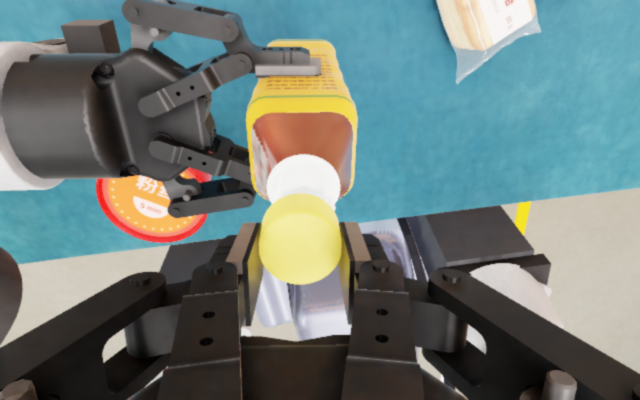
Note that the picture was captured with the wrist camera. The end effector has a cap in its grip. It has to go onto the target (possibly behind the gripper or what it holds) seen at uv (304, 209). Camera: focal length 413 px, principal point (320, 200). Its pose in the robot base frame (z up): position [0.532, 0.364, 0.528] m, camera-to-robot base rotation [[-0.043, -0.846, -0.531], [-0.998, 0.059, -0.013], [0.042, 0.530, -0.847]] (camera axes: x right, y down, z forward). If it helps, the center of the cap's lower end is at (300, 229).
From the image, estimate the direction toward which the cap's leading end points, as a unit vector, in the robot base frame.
[-0.18, 0.02, -0.98]
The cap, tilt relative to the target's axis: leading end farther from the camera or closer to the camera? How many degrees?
Farther, 10.1°
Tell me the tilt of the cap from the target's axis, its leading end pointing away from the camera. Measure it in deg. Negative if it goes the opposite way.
10.1
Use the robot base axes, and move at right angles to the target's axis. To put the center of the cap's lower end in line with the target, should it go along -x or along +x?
+x
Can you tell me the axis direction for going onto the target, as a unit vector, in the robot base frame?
[0.00, 0.00, -1.00]
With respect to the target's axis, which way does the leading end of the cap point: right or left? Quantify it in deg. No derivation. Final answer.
Left, 0.3°
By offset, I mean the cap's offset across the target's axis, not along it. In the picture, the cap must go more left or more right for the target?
More right
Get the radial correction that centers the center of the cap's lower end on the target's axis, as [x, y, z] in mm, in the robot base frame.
[3.9, -1.9, 0.0]
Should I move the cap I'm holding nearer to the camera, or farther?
I should move it nearer.
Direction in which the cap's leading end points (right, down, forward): [-0.05, -0.37, 0.93]
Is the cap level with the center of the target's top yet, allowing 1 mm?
No
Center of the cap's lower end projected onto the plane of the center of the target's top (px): (300, 217)
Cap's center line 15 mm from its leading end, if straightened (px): (300, 253)
